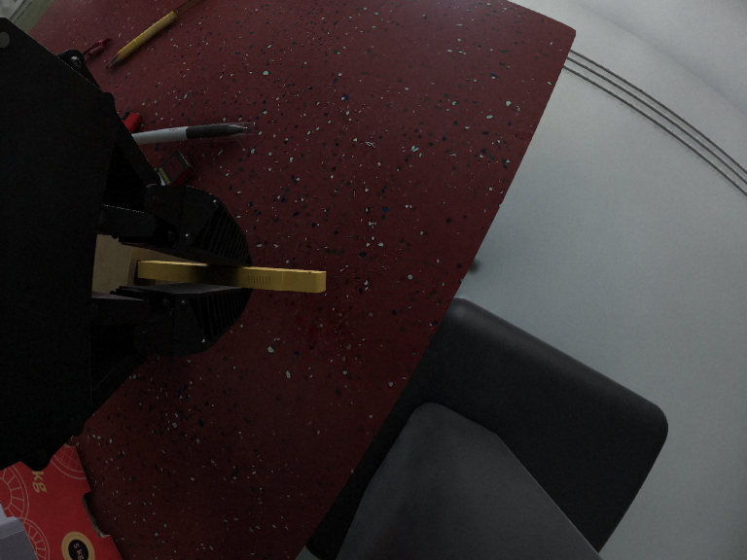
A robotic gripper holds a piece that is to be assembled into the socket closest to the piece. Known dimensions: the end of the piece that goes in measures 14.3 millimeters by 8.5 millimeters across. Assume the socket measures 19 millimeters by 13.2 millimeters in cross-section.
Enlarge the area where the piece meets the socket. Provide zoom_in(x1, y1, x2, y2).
zoom_in(90, 200, 220, 330)
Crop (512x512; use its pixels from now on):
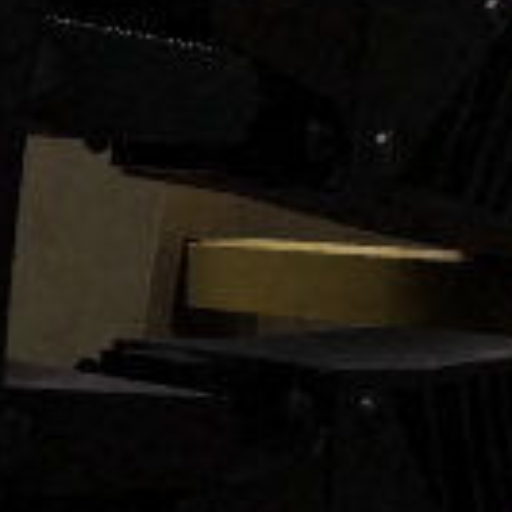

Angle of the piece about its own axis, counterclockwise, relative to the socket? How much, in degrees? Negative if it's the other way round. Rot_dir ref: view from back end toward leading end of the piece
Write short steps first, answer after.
Across its leading end, its midline runs from [219, 302] to [219, 241]
Matched to the socket, that would run from [214, 302] to [224, 241]
So it's rolled about 14° counterclockwise
=> 14

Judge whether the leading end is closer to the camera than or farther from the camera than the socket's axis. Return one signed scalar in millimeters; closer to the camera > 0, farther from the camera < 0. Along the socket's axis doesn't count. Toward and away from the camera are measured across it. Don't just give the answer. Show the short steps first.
Leading end at [219, 271], socket at [219, 295]
Gap along the axis ≈ 2.8 mm
Pushed straight in, it lands at [204, 271]
Its miss has a component of 16.2 px closer to the camera
Scale that way ≈ 4.53 px/mm
Offset = 16.2 / 4.53 = 3.6 mm
=> 3.6

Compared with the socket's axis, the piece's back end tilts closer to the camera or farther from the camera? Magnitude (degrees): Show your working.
Leading end at [219, 271]
30 mm back along its center line: [383, 284]
If it were straight, that would be at [389, 281]
The difference has a component of 5.5 px closer to the camera
At about 4.35 px/mm, that's 5.5 / 4.35 = 1.3 mm
Its back end leans asin(1.3 / 30) = 2° that way, so its leading end points farther from the camera
=> Closer, 2°

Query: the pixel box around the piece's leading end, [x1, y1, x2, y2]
[183, 239, 253, 306]

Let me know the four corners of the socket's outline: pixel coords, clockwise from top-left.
[184, 235], [266, 262], [253, 352], [169, 331]

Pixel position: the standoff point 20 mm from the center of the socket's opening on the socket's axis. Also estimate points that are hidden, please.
[327, 302]

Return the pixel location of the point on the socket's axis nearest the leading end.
[233, 296]
